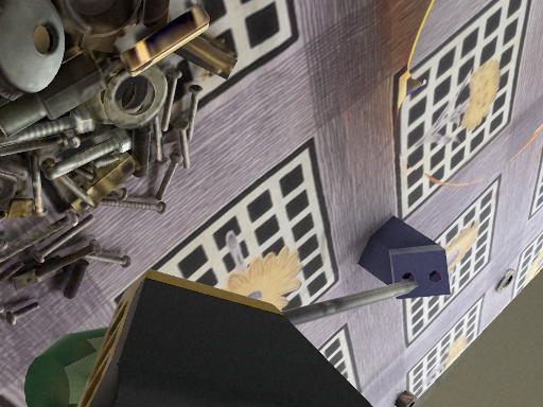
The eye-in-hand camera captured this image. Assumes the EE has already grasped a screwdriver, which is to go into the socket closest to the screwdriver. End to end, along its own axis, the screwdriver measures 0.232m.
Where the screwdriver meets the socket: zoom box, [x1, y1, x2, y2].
[370, 220, 480, 330]
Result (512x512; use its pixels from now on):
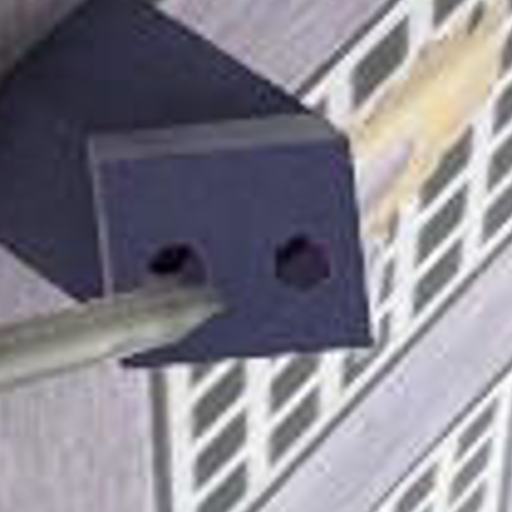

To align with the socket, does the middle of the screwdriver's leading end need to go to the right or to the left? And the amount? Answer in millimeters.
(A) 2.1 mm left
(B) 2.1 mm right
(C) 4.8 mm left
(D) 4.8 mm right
A

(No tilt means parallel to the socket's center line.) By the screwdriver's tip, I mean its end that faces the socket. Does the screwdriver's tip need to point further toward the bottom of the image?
No

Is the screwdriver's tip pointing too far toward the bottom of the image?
Yes

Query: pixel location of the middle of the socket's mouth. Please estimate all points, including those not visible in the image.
(176, 276)

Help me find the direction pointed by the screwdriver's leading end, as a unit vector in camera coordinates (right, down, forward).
[0.54, 0.02, 0.84]

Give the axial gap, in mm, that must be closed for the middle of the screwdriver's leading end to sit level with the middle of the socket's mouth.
Hard to tell from nearly end-on: about 18 to 57 mm. A look from the side would settle it.

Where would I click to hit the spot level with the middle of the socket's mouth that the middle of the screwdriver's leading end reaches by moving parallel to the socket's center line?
(194, 266)

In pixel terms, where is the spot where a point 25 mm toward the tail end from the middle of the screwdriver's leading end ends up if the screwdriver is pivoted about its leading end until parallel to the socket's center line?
(232, 337)

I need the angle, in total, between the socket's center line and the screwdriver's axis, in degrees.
25
